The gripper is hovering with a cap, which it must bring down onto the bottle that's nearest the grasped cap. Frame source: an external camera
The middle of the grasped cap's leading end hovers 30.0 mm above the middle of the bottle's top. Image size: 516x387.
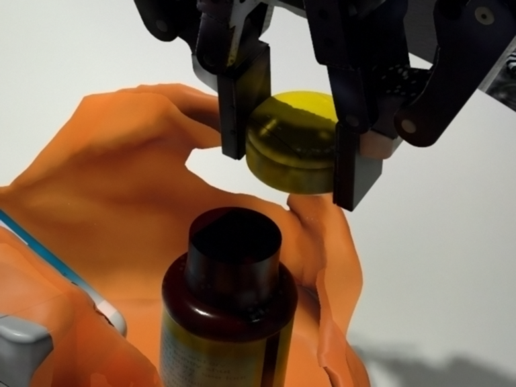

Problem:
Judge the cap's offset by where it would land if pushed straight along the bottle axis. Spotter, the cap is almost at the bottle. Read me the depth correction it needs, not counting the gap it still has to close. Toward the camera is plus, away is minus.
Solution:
+8 mm
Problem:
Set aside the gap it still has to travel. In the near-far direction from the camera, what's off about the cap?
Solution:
It's too far from the camera.
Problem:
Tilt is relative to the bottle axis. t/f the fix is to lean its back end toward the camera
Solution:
false
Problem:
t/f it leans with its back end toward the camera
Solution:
true
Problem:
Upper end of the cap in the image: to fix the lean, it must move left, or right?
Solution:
right
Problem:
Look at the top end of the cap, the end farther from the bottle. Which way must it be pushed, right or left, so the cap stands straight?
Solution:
Right
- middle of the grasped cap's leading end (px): [304, 158]
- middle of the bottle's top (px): [235, 234]
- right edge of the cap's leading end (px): [362, 163]
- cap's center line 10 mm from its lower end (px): [306, 134]
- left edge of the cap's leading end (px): [245, 153]
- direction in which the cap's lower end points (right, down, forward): [-0.05, 0.77, 0.63]
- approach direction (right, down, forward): [-0.09, 0.81, 0.58]
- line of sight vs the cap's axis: 53.0°
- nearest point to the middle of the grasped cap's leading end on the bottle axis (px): [242, 164]
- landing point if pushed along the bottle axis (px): [294, 227]
